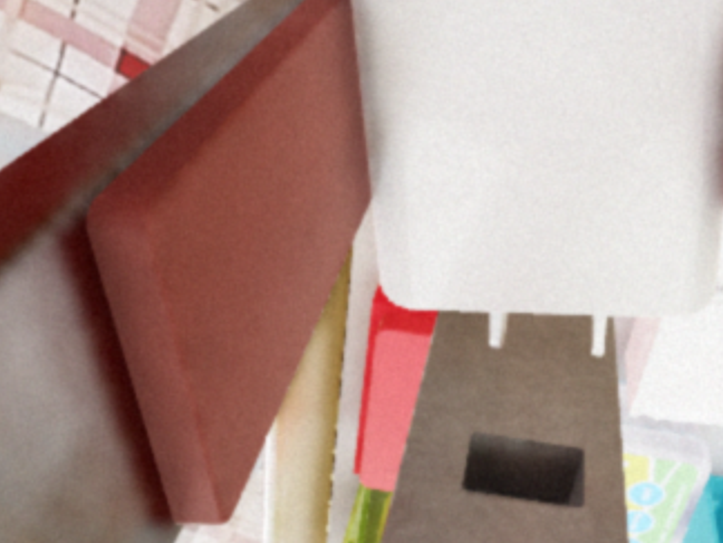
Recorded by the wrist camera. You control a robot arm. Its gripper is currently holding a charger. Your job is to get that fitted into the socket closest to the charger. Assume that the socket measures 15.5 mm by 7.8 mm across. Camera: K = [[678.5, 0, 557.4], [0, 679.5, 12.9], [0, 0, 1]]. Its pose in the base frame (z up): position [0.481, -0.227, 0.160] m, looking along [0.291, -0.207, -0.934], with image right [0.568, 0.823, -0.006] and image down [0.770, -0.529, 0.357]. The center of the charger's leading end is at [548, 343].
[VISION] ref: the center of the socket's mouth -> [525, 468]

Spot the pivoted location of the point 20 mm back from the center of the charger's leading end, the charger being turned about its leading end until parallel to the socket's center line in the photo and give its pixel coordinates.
[579, 215]
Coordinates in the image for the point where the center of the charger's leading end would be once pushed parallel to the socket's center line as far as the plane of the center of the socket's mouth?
[525, 434]
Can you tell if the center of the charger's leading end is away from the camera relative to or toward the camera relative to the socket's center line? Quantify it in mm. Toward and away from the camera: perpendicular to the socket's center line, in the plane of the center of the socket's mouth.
Away, 4.5 mm
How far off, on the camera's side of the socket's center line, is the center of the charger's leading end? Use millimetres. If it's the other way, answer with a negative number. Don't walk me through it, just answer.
-4.5
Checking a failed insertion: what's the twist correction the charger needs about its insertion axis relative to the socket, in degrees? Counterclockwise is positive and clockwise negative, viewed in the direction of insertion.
3°
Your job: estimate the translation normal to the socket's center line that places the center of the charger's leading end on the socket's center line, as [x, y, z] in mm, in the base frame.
[0.1, 0.1, 4.6]
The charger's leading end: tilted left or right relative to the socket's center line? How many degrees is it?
Right, 10°
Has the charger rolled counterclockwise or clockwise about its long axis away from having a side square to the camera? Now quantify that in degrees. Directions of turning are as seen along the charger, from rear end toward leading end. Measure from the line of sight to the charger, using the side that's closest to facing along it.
Clockwise, 5°
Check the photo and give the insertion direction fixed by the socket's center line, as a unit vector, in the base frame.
[0.70, -0.71, 0.00]
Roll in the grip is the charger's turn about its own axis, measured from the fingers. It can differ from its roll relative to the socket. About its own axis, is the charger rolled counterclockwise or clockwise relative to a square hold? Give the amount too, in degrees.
Clockwise, 3°
